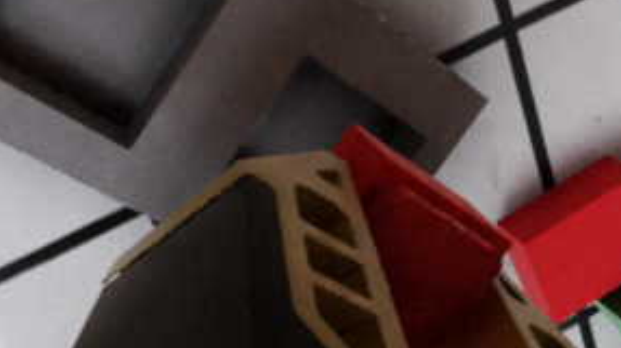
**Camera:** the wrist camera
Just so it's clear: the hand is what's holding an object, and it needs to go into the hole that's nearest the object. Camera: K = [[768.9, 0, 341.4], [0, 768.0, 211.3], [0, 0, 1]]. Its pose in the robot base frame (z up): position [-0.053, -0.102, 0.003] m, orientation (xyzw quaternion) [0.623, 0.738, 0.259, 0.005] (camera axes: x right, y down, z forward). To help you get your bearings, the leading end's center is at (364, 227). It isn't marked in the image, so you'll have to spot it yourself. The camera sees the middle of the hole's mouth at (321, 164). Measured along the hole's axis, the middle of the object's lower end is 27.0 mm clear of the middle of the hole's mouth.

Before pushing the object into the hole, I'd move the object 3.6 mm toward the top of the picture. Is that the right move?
Yes. It's already straight, so go ahead.
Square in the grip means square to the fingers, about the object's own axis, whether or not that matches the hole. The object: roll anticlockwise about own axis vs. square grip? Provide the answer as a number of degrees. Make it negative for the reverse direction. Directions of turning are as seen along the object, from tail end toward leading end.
0
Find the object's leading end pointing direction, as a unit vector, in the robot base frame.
[-0.03, 0.01, -1.00]
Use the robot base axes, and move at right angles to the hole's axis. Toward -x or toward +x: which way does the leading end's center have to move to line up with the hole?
-x
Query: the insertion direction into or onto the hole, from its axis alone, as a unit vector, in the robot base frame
[0.00, 0.00, -1.00]
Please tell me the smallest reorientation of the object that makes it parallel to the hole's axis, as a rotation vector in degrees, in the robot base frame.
[-1, -2, 0]
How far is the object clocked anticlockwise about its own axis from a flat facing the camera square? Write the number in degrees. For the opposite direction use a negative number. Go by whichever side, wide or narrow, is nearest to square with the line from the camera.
19
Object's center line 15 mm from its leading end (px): (391, 263)
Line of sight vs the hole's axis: 26°
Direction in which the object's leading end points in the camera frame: [-0.30, -0.41, 0.86]
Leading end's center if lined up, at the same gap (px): (362, 211)
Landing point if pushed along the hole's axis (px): (323, 179)
